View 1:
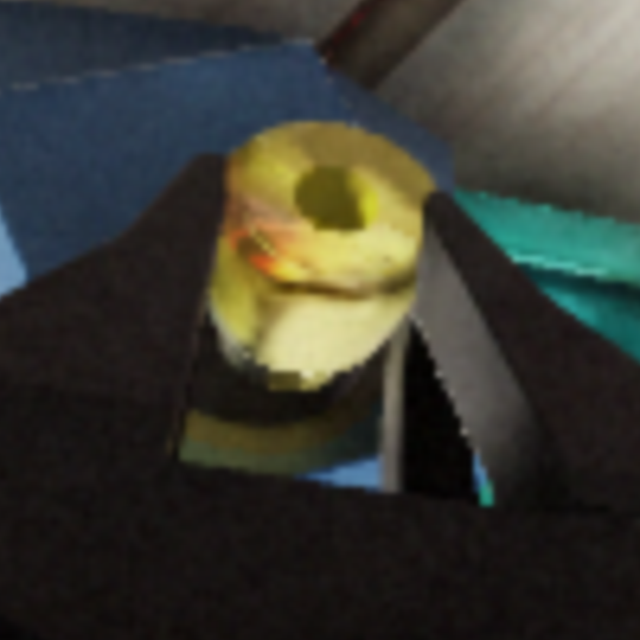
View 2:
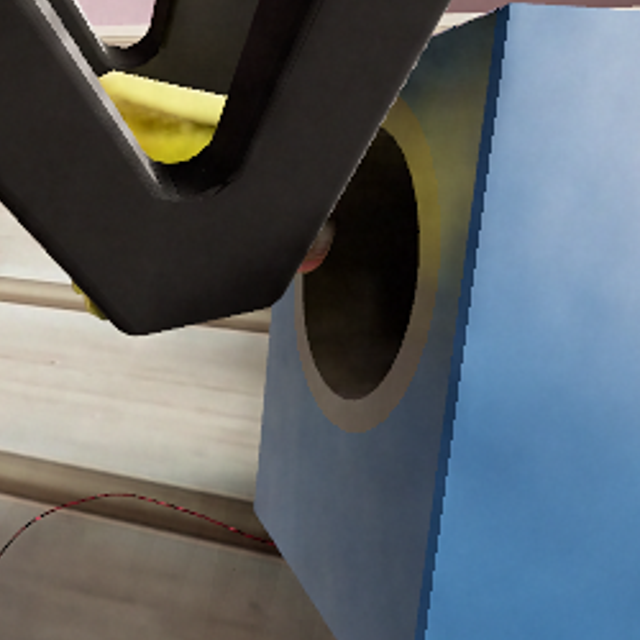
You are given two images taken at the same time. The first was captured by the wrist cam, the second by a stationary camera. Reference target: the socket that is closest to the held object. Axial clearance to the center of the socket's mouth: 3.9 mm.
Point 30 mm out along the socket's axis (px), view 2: (43, 253)
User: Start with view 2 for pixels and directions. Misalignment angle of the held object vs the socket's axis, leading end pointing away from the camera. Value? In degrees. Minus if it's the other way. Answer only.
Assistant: 0.9
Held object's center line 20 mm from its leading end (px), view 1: (330, 217)
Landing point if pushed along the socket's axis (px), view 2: (353, 207)
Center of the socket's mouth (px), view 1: (245, 320)
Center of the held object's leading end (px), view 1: (283, 339)
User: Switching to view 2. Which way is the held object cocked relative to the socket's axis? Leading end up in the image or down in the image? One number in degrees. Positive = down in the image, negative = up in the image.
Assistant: -1.4
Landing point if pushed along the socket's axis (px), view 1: (273, 361)
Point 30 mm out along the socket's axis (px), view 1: (320, 138)
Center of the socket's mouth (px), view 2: (350, 265)
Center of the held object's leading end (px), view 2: (313, 205)
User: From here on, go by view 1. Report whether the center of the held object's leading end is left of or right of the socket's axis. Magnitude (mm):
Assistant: Right, 4.4 mm
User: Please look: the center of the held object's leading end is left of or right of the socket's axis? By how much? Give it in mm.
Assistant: Right, 4.4 mm
